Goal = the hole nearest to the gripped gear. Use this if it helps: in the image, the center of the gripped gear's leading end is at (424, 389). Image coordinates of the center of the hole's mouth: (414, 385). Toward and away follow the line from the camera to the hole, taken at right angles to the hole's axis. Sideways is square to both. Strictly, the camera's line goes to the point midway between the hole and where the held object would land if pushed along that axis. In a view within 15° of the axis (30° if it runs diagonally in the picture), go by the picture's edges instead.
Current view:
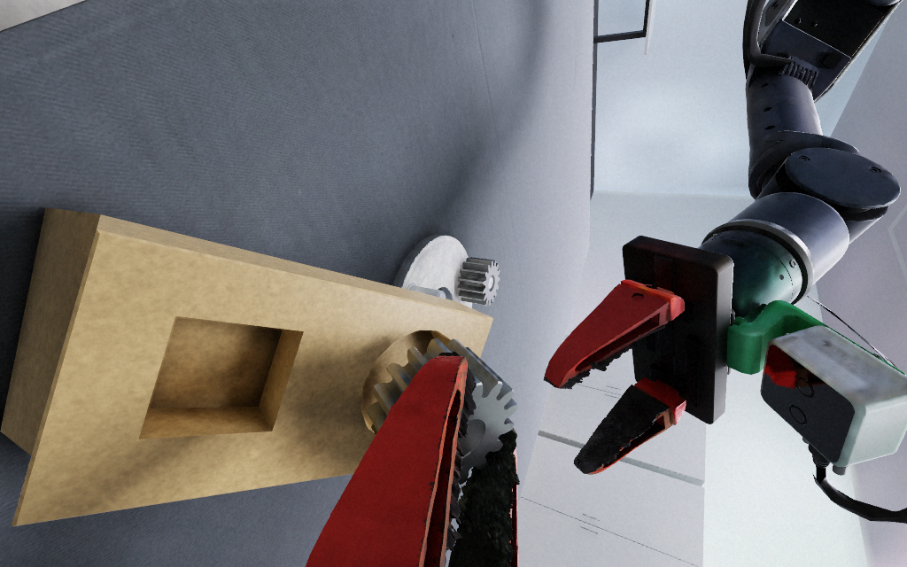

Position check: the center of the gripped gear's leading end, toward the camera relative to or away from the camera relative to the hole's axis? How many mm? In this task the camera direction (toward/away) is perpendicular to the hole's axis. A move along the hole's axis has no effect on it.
4 mm toward

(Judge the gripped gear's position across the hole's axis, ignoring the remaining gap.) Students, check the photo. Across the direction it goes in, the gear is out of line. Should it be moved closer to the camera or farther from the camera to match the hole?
Farther

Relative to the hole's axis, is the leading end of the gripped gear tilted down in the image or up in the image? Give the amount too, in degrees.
10.6° up

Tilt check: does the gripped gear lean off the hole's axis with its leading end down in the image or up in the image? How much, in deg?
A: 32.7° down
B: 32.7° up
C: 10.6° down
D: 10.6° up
D

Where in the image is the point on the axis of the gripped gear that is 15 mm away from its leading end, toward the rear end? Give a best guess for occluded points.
(447, 418)

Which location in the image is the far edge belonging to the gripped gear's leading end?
(452, 411)

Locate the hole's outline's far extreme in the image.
(444, 408)

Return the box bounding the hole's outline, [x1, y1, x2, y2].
[361, 330, 458, 439]

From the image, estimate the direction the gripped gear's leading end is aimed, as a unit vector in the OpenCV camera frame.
[-0.54, -0.42, 0.73]

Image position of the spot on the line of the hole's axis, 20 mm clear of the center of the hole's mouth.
(448, 411)

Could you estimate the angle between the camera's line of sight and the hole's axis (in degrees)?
45.5

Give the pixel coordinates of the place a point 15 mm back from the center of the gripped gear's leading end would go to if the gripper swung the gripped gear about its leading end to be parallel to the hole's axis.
(451, 410)

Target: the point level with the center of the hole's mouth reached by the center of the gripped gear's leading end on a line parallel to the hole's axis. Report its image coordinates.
(409, 378)
